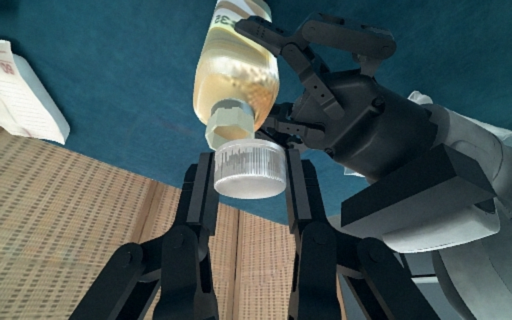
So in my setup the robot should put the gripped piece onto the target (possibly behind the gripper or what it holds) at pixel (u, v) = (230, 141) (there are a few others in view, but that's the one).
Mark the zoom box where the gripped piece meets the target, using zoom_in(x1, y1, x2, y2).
zoom_in(150, 20, 340, 210)
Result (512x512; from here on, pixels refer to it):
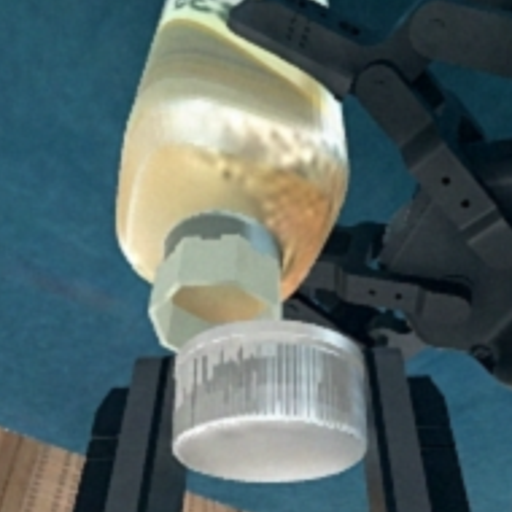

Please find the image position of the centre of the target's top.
[216, 326]

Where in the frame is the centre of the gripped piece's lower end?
[270, 369]

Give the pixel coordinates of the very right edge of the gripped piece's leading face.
[362, 373]

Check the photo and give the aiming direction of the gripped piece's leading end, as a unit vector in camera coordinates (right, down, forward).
[-0.01, -0.89, 0.45]

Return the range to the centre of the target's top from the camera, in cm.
12.5 cm

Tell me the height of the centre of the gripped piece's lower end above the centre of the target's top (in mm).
19.0 mm

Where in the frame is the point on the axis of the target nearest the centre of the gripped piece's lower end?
[209, 395]

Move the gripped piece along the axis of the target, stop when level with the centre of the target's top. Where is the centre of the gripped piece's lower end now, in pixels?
[272, 298]

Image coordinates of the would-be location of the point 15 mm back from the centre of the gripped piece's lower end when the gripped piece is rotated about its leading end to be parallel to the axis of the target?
[268, 436]

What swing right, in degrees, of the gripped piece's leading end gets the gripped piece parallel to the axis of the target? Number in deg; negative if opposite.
2

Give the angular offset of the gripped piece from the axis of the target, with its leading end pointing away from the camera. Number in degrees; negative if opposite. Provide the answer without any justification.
-9

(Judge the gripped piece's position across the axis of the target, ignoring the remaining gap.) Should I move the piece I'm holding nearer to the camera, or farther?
I should move it farther.
